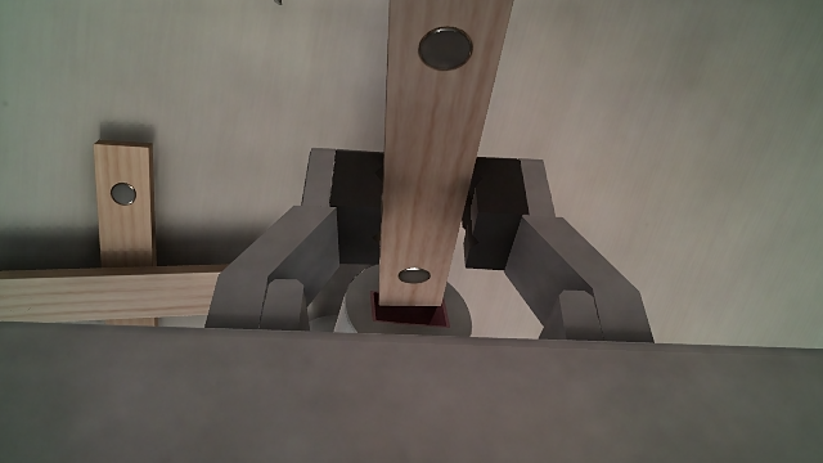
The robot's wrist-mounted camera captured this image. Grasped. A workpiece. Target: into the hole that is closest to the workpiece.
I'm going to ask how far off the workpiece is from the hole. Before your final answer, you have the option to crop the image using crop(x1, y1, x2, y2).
crop(280, 60, 580, 360)
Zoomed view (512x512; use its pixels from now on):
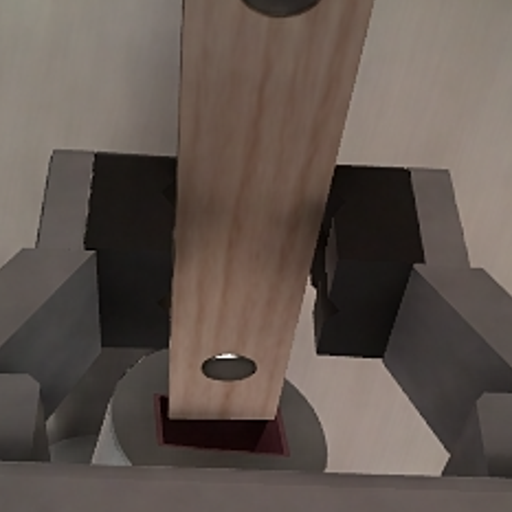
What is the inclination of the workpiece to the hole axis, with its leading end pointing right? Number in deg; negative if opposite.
7
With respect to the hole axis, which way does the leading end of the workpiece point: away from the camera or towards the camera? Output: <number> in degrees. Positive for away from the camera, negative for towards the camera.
19
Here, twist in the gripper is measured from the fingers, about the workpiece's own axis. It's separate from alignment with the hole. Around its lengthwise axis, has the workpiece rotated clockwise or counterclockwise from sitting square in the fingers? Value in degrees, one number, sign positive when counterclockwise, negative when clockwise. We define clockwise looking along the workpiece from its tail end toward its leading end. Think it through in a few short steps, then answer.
Across its leading end, its midline runs from (168, 399) to (273, 400)
Square in the fingers, that would run from (168, 398) to (273, 402)
So it's rolled about 1° counterclockwise
=> 1
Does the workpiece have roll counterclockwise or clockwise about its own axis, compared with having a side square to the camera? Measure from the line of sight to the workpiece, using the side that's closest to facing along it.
counterclockwise
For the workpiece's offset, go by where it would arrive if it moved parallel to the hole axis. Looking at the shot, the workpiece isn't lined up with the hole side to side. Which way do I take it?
Right
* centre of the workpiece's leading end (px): (221, 400)
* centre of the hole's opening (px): (221, 425)
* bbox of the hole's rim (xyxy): [159, 395, 284, 455]
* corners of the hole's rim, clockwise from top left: (159, 395), (274, 407), (284, 455), (163, 444)
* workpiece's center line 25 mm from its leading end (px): (231, 321)
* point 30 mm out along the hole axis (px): (274, 296)
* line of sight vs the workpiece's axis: 27 degrees
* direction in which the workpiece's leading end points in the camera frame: [-0.06, 0.55, 0.83]
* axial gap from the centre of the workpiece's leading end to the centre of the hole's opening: 5.9 mm
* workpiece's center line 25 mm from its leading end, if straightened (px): (266, 289)
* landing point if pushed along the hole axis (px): (212, 423)
